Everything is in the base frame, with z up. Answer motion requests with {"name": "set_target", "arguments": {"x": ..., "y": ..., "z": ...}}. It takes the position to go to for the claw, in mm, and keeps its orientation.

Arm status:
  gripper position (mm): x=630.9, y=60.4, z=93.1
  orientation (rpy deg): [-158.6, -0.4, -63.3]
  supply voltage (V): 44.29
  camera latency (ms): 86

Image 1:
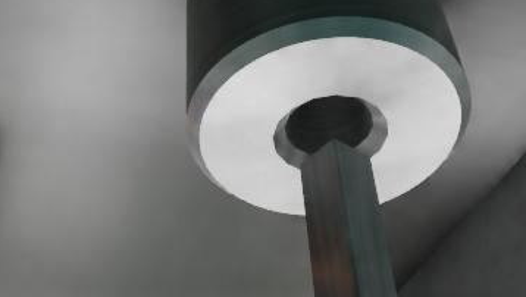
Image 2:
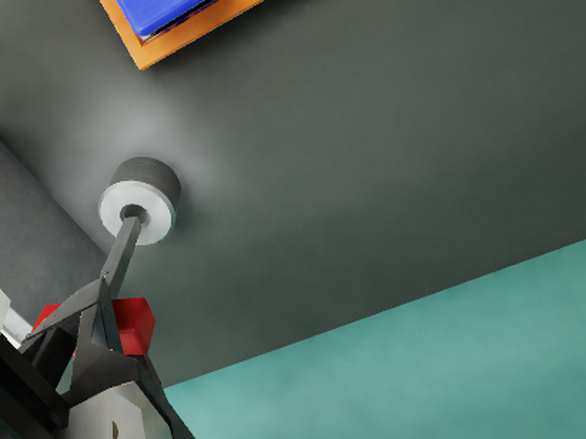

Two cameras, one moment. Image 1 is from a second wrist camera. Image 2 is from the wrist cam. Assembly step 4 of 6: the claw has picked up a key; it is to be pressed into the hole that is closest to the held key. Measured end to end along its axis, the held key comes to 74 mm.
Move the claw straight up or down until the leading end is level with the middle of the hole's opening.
{"name": "set_target", "arguments": {"x": 630.9, "y": 60.4, "z": 88.1}}
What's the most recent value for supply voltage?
44.29 V
